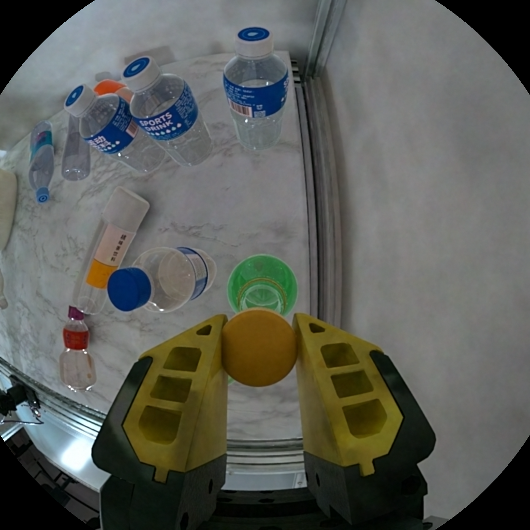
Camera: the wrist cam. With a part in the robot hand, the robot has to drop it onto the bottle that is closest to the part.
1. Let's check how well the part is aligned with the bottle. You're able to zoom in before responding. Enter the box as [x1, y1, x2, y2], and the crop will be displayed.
[200, 240, 340, 380]
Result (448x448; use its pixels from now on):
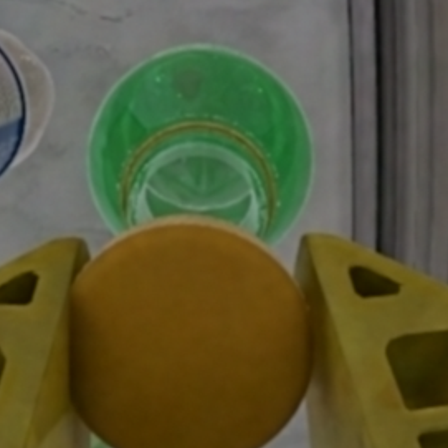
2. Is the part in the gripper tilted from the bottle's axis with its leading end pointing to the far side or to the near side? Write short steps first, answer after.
If it were straight, the part would be seen about 24° from end-on
It's seen about 13° from end-on
Its back end leans 24 - 13 = 11° to the near side, so its leading end points to the far side
Answer: Far side
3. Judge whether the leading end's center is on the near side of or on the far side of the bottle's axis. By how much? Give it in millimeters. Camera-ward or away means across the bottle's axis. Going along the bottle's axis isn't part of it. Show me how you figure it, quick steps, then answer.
Leading end at (186, 330), bottle at (197, 215)
Gap along the axis ≈ 37.1 mm
Pushed straight on, it lands at (192, 247)
Its miss has a component of 31.6 px to the far side
Scale that way ≈ 5.38 px/mm
Offset = 31.6 / 5.38 = 5.9 mm
Answer: Far side, 5.9 mm
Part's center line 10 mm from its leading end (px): (185, 349)
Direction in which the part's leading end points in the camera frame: [-0.01, 0.14, 0.99]
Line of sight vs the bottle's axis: 14 degrees
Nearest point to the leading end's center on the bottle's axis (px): (192, 288)
